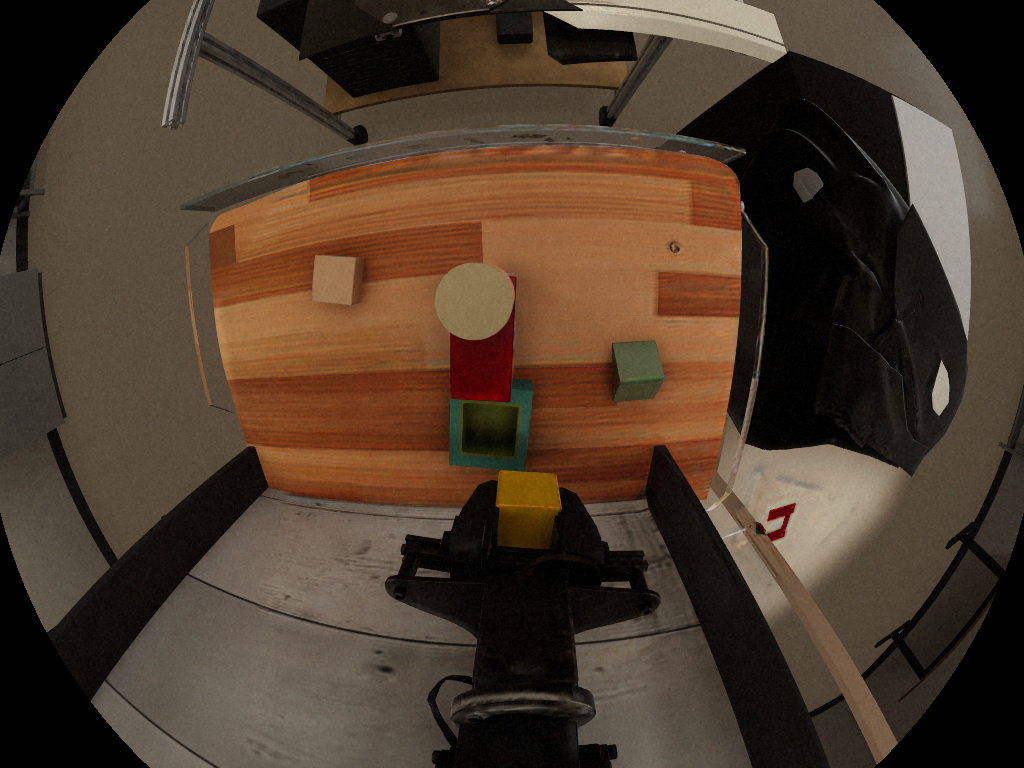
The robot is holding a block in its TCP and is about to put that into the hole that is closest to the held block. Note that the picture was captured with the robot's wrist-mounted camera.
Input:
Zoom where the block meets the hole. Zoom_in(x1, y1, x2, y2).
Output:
zoom_in(420, 360, 600, 540)
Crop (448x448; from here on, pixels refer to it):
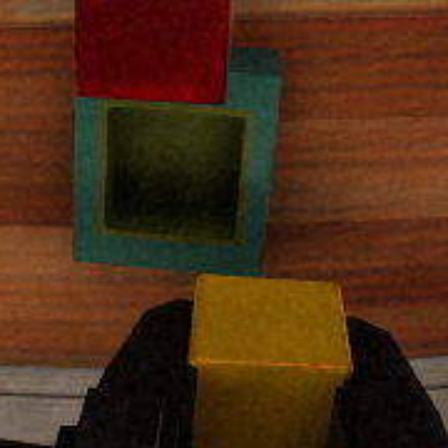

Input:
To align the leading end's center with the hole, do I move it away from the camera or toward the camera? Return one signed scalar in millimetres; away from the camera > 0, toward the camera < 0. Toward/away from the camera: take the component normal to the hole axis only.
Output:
-13.7

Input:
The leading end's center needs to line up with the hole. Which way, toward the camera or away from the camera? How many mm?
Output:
13.7 mm toward

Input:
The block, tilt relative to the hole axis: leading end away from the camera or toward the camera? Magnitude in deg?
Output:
1° toward
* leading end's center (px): x=262, y=335
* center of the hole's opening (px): x=172, y=175
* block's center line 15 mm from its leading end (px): x=263, y=380
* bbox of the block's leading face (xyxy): [190, 271, 340, 392]
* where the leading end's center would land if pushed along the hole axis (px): x=261, y=231
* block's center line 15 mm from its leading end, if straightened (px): x=263, y=379
